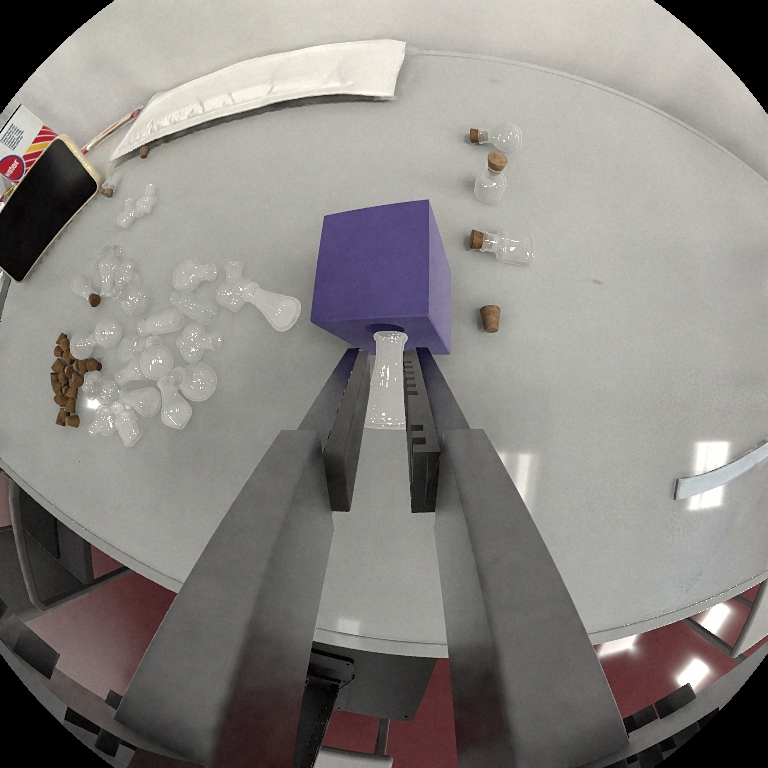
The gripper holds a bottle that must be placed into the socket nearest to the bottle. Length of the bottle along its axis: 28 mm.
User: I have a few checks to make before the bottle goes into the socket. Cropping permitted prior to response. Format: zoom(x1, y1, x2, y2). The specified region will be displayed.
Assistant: zoom(300, 270, 470, 440)
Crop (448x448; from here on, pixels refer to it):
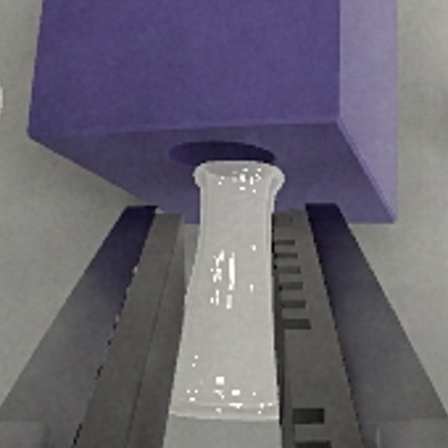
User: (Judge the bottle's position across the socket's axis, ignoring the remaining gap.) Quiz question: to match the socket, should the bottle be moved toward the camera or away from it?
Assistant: Toward it
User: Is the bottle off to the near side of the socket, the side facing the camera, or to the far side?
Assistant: far
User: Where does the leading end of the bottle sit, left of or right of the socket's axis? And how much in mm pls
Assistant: 2.2 mm right
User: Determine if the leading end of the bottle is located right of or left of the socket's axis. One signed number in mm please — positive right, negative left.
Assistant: 2.2
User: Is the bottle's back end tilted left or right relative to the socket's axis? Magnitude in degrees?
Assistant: 0°
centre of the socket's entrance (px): [220, 156]
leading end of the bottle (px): [239, 169]
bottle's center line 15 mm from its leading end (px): [233, 298]
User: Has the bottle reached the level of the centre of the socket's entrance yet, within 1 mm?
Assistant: yes
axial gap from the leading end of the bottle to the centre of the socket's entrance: 0.3 mm
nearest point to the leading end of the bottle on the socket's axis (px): [220, 159]
